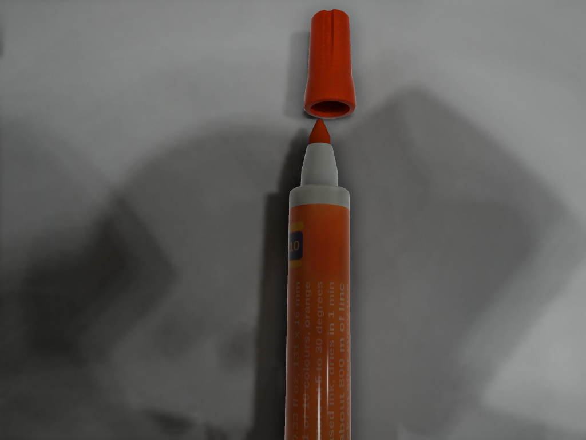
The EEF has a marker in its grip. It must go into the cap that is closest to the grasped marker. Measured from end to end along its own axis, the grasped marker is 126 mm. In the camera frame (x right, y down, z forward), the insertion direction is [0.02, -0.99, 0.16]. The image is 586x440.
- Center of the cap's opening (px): x=329, y=109
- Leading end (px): x=319, y=118
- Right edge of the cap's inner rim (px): x=349, y=109
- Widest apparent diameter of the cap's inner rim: 39 px
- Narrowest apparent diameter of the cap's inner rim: 16 px
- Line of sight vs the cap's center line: 67°
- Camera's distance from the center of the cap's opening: 13.2 cm
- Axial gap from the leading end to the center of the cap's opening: 2.9 mm
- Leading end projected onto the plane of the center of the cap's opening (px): x=319, y=109
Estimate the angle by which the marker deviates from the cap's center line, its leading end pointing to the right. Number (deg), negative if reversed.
0
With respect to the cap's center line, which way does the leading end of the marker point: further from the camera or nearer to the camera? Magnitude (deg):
Further, 3°
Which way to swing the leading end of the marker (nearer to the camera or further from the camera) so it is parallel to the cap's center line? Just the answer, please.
Nearer
